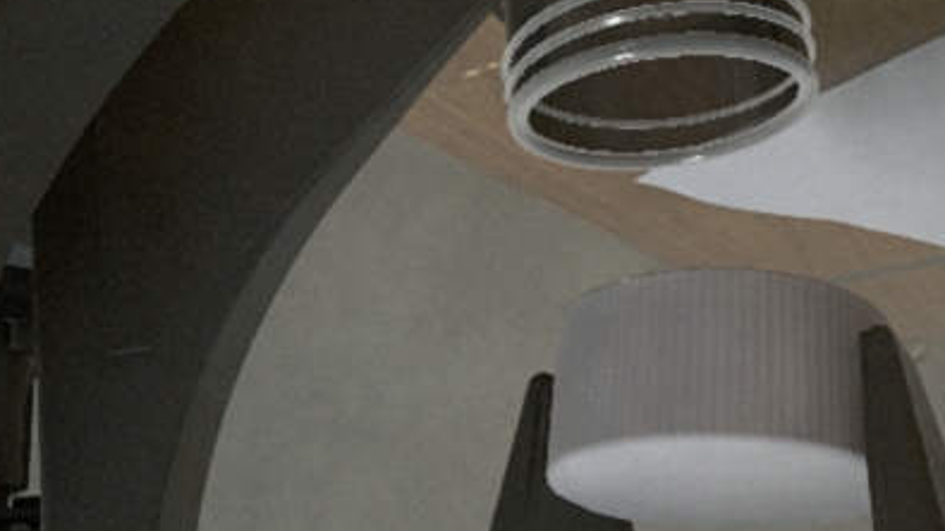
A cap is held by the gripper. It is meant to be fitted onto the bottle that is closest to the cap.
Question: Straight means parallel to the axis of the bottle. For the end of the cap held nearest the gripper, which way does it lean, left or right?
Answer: left
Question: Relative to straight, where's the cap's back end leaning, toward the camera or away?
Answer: It's leaning toward the camera.
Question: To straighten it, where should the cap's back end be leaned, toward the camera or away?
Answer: It should be leaned away from the camera.
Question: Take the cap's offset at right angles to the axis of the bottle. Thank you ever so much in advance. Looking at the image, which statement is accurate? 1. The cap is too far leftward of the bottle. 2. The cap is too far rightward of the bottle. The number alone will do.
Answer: 2
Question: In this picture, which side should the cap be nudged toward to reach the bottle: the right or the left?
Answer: It should be nudged toward the left.
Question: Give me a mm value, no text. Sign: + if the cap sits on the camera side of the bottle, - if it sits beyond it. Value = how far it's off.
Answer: -13.7
